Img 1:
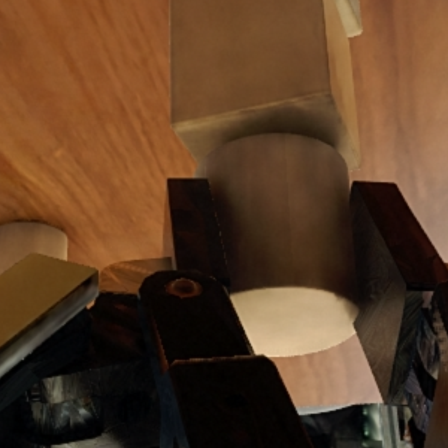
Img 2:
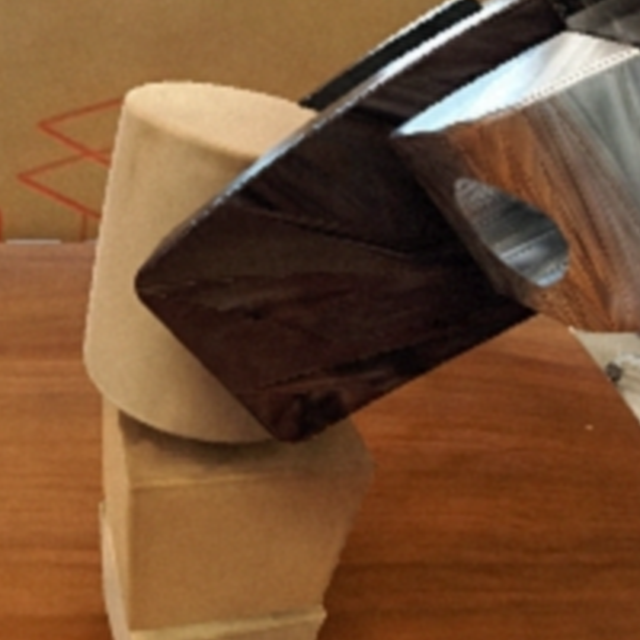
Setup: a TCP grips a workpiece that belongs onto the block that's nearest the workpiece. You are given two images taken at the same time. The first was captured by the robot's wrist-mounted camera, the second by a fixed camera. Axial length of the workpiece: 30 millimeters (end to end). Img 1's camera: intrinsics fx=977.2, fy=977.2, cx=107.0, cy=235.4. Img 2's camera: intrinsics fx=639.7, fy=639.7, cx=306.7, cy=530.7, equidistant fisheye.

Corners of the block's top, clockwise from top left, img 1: (167, 126), (331, 92), (364, 170), (218, 196)
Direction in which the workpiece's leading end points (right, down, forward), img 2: [-0.31, 0.63, 0.71]
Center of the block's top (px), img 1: (269, 149)
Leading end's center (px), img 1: (269, 177)
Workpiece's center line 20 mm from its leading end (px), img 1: (275, 272)
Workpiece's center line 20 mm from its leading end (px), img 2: (247, 211)
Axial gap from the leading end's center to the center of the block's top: 3.7 mm
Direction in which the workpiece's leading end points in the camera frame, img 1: [0.03, -0.87, 0.50]
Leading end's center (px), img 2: (203, 363)
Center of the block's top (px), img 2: (231, 392)
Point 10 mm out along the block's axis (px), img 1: (272, 198)
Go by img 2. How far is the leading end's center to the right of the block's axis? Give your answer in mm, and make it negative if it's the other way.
-3.8
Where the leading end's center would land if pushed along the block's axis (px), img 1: (268, 159)
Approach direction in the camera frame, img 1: [0.01, -0.91, 0.41]
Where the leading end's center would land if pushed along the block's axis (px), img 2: (200, 387)
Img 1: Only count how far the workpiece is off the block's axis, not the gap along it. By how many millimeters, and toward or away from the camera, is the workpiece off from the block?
3.8 mm away from the camera.
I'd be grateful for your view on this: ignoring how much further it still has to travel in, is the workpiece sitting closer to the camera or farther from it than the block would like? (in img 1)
farther
